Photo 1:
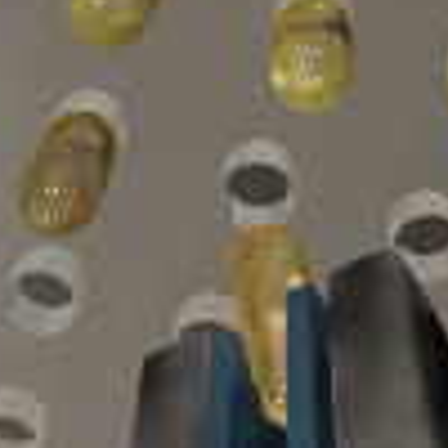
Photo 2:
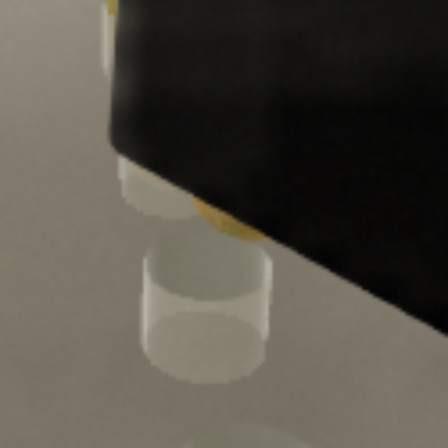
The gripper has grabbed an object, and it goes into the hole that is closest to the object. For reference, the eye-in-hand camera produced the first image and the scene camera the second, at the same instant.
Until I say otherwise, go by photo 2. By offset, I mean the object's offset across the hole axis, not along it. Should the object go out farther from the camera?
Yes
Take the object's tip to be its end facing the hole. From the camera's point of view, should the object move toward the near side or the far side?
Toward the far side.
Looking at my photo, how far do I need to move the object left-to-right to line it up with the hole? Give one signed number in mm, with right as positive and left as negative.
-1.0 mm
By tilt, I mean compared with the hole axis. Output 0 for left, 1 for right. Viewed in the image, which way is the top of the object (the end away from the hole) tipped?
1
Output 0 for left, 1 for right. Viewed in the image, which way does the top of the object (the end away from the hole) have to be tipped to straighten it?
0
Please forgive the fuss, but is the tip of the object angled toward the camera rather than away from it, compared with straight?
No
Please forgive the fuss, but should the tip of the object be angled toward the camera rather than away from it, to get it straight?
Yes
